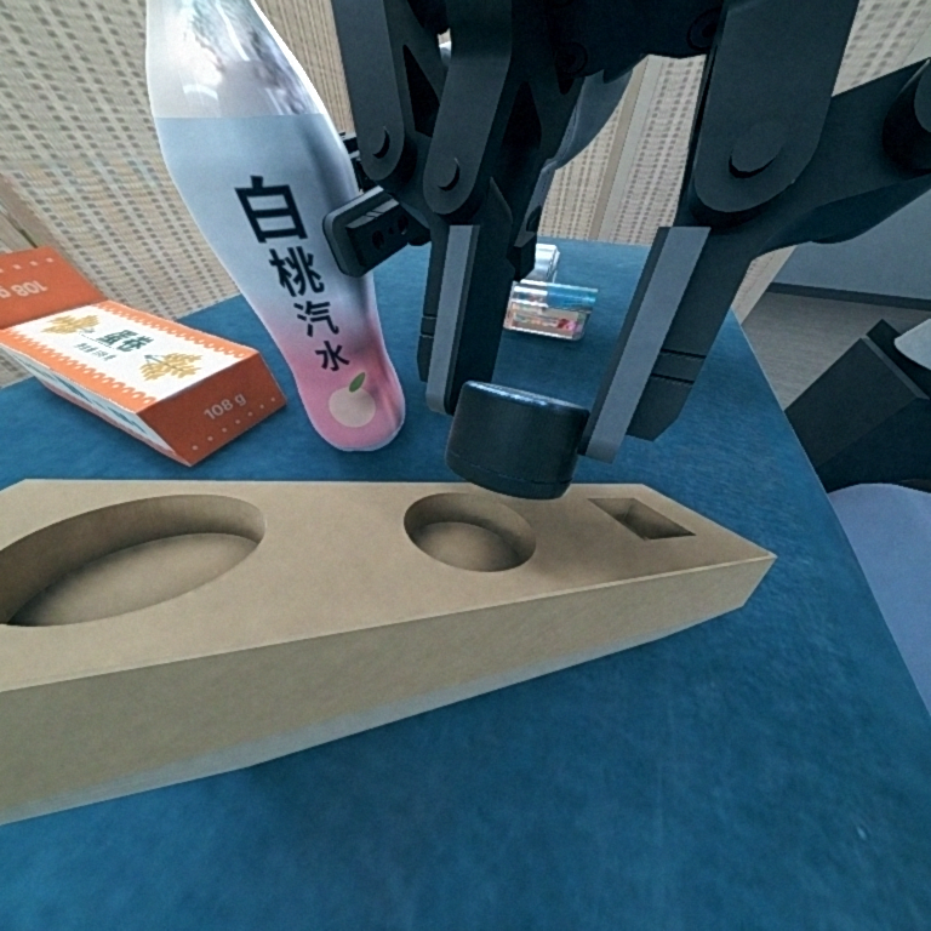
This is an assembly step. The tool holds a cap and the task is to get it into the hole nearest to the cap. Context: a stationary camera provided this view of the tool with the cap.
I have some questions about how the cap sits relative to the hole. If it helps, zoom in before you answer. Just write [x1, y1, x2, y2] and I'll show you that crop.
[310, 350, 650, 690]
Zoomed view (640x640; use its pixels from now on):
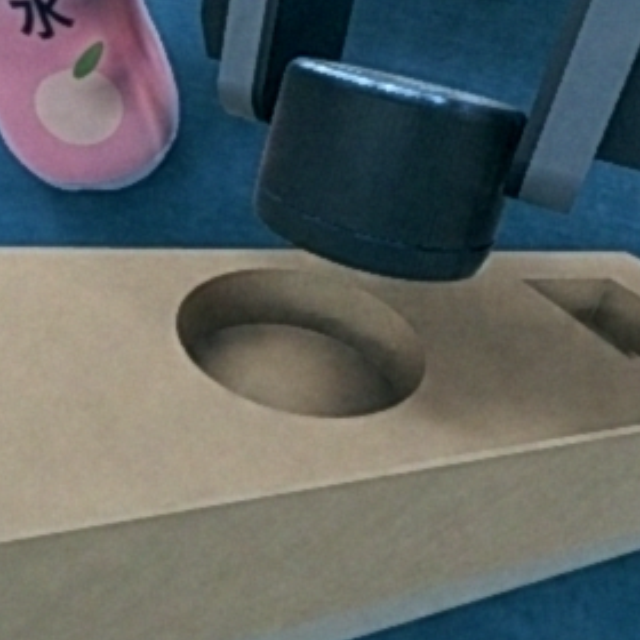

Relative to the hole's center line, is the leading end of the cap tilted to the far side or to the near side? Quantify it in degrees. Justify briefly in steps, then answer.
Leading end at (367, 228)
10 mm back along its center line: (387, 154)
If it were straight, that would be at (385, 154)
The difference has a component of 0.8 px to the far side
At about 1.82 px/mm, that's 0.8 / 1.82 = 0.4 mm
Its tail end leans asin(0.4 / 10) = 2° that way, so its leading end points to the near side
Answer: 2 degrees to the near side

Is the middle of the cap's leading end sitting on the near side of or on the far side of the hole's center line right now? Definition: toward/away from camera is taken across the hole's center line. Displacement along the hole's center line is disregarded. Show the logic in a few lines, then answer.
Leading end at (367, 228), hole at (302, 328)
Gap along the axis ≈ 18.0 mm
Pushed straight in, it lands at (338, 342)
Its miss has a component of 5.3 px to the near side
Scale that way ≈ 3.79 px/mm
Offset = 5.3 / 3.79 = 1.4 mm
Answer: Near side

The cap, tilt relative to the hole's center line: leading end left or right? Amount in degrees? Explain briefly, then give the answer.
Leading end at (367, 228)
10 mm back along its center line: (387, 154)
If it were straight, that would be at (385, 154)
The difference has a component of 1.9 px right
At about 8.09 px/mm, that's 1.9 / 8.09 = 0.2 mm
Its tail end leans asin(0.2 / 10) = 1° that way, so its leading end points left
Answer: 1 degree left
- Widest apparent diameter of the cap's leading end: 241 px
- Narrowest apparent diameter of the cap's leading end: 75 px
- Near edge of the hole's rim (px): (277, 410)
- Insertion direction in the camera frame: [-0.18, 0.92, 0.36]
